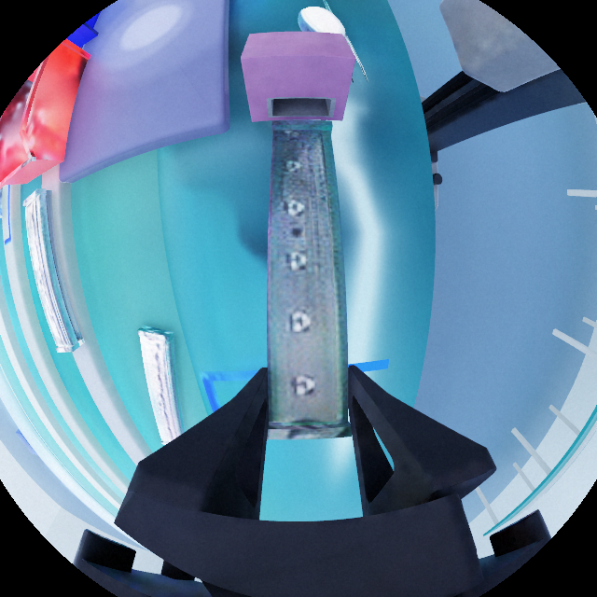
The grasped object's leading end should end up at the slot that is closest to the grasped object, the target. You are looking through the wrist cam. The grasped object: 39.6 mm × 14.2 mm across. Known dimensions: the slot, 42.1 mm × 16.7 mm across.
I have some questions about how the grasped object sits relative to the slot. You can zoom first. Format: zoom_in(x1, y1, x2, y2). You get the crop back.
zoom_in(160, 90, 460, 390)
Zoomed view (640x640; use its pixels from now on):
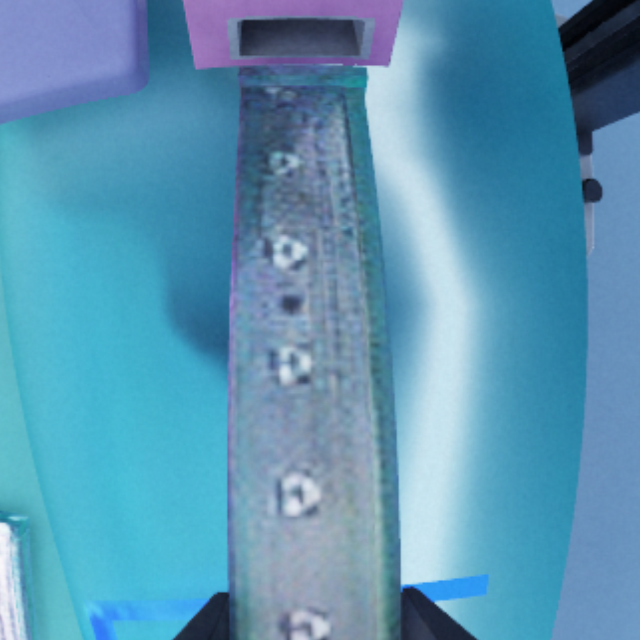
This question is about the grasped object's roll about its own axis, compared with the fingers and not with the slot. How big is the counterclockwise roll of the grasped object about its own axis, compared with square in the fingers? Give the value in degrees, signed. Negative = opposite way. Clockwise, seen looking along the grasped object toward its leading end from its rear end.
-1
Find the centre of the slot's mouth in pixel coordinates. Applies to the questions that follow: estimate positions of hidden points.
[300, 37]
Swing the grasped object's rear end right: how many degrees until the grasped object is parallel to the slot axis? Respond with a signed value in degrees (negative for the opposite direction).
+1
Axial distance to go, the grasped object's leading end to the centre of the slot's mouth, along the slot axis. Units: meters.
0.0211 m
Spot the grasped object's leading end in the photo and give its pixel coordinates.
[302, 79]
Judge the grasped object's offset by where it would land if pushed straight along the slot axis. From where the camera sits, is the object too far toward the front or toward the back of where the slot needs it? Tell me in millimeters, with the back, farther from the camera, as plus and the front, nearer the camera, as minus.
+2.8 mm
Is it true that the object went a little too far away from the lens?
Yes
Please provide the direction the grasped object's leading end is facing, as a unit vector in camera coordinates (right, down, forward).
[-0.01, -0.99, 0.16]
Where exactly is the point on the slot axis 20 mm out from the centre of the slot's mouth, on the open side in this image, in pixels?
[303, 70]
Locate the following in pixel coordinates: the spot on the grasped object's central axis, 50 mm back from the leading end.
[306, 194]
